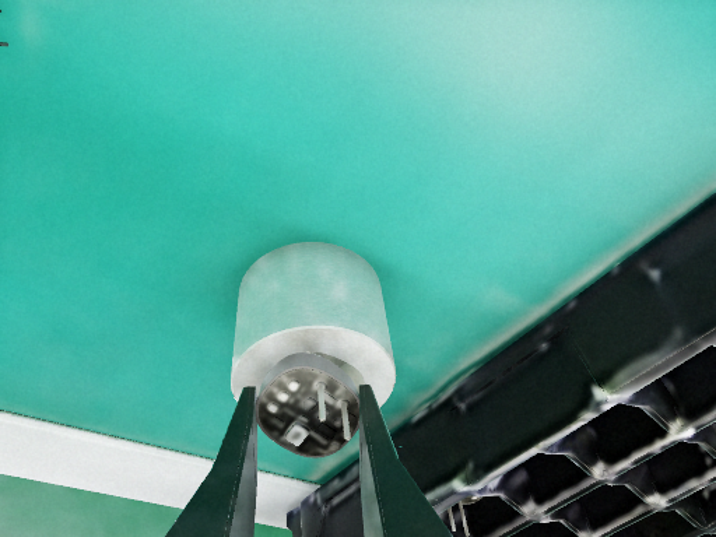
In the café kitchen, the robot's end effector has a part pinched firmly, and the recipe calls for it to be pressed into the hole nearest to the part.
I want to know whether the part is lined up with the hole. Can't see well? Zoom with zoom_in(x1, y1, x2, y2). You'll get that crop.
zoom_in(170, 290, 410, 530)
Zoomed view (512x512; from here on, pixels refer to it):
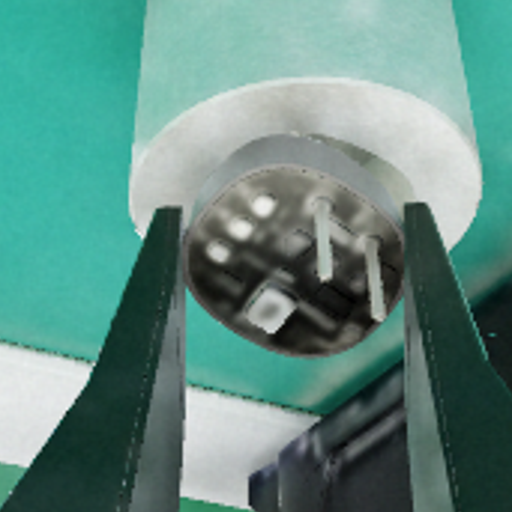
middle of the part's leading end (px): [296, 222]
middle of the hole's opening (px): [308, 203]
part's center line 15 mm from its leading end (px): [297, 284]
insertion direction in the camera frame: [-0.09, -0.64, 0.76]
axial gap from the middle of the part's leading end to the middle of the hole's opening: 5 mm
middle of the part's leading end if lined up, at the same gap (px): [309, 233]
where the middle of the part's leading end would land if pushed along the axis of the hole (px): [295, 191]

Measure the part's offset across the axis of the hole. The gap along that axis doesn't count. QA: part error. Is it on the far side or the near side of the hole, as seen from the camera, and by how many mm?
Near side, 3 mm

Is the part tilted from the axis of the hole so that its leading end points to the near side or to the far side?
far side

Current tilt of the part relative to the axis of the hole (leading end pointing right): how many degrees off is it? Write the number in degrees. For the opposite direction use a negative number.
0
